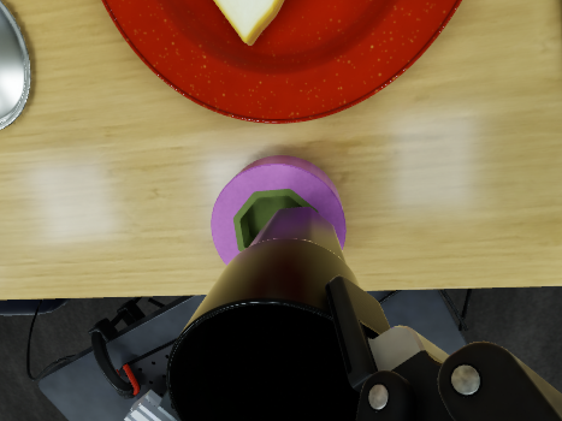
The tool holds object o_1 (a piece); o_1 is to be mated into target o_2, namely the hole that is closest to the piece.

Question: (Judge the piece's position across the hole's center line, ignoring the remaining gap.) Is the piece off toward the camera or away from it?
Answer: toward

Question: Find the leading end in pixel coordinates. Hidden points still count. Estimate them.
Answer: [298, 241]

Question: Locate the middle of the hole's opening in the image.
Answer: [277, 231]

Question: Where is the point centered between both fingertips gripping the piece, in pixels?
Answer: [276, 335]

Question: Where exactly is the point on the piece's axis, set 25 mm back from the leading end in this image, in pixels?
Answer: [295, 257]

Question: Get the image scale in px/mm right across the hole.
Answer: 1.3

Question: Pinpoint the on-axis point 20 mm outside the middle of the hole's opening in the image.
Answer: [274, 241]

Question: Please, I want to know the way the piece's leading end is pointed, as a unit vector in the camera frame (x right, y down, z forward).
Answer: [0.11, -0.33, 0.94]

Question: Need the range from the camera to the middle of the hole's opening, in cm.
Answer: 25.4 cm

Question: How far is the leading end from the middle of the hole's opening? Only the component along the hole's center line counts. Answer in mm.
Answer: 21 mm

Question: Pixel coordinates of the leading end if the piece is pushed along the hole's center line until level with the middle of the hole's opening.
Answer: [299, 230]

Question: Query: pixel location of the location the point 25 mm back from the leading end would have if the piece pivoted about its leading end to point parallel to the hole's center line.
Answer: [296, 257]
